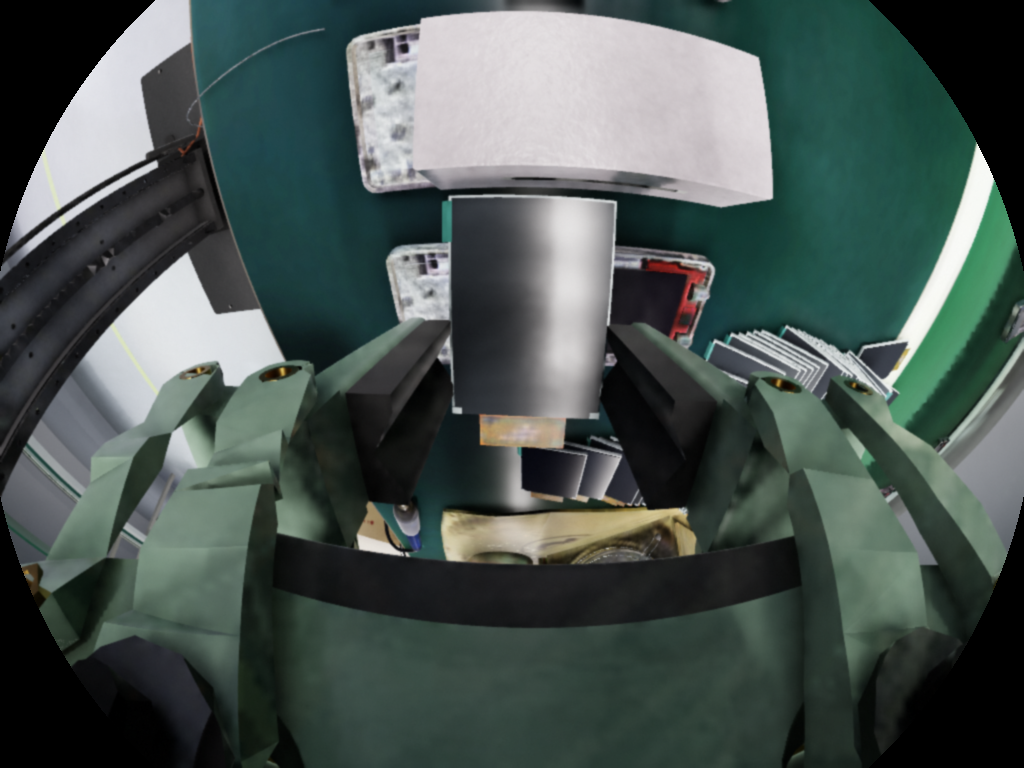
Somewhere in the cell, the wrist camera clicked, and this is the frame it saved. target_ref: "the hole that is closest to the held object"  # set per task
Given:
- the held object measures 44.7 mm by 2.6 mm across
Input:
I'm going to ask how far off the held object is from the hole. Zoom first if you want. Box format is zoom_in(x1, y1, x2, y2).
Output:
zoom_in(210, 60, 680, 530)
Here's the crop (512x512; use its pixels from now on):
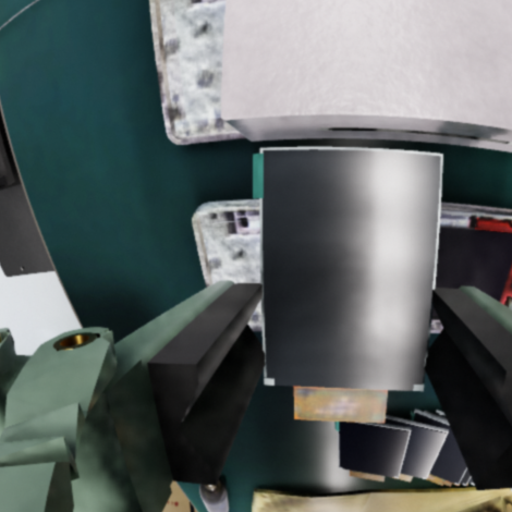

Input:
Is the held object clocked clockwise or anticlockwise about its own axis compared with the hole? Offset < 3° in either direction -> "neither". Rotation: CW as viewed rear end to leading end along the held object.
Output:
neither

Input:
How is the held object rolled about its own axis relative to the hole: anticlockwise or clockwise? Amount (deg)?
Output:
anticlockwise, 2°

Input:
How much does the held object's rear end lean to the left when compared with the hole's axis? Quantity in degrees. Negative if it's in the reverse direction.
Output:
1

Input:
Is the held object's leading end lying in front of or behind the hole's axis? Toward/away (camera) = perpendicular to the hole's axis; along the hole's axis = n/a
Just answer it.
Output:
in front

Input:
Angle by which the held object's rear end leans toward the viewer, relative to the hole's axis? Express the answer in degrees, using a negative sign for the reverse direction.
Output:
-1
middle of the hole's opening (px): (422, 132)
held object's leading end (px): (347, 146)
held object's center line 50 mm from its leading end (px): (343, 349)
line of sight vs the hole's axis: 78°
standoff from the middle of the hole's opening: 5 mm
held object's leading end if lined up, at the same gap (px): (422, 150)
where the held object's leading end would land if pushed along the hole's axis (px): (347, 127)
